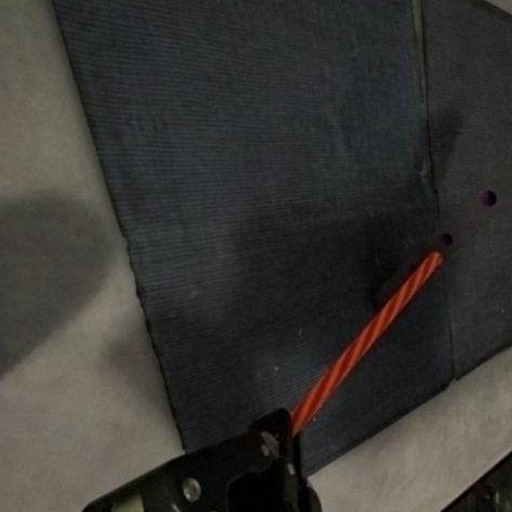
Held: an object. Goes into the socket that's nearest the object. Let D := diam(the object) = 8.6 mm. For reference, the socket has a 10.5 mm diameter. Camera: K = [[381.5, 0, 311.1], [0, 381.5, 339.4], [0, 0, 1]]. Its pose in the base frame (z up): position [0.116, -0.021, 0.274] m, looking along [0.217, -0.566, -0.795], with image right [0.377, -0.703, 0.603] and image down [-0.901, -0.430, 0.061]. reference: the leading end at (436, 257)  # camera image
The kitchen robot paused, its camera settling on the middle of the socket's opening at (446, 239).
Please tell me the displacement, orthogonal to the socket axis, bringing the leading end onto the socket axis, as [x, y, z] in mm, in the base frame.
[0.5, 1.0, -5.1]
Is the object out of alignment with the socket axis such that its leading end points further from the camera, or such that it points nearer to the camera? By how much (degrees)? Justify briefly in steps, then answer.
If it were straight, the object would be seen about 43° from end-on
It's seen about 40° from end-on
Its tail end leans 43 - 40 = 3° nearer to the camera, so its leading end points further from the camera
Final answer: Further, 3°
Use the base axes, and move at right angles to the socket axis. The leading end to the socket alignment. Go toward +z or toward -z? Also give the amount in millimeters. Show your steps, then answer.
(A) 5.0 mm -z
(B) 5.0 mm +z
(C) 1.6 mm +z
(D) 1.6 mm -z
Move to the right ≈ -3.7 mm, along [-0.36, -0.76, 0.54]
Move further from the camera ≈ 3.6 mm, along [-0.23, -0.49, -0.84]
z: -3.7 × 0.54 + 3.6 × -0.84 = -5.0 mm
Final answer: A
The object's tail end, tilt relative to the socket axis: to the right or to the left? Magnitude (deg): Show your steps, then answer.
Leading end at (436, 257)
50 mm back along its center line: (400, 299)
If it were straight, that would be at (396, 299)
The difference has a component of 2.4 px to the right
At about 1.61 px/mm, that's 2.4 / 1.61 = 1.5 mm
Its tail end leans asin(1.5 / 50) = 2° that way, so its leading end points to the left
Final answer: Right, 2°
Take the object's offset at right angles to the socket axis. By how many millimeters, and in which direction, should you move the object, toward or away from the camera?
3.6 mm away from the camera
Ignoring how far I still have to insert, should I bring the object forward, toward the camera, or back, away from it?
I should bring it back.
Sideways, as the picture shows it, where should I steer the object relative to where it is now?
Further left
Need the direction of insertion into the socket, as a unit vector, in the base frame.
[0.90, -0.43, 0.00]
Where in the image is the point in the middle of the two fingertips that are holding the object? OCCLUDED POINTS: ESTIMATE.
(274, 427)
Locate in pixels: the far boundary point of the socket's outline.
(442, 243)
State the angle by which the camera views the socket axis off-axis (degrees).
40°
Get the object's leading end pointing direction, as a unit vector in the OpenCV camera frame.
[0.61, -0.63, 0.48]
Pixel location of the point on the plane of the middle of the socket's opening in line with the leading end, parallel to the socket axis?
(452, 239)
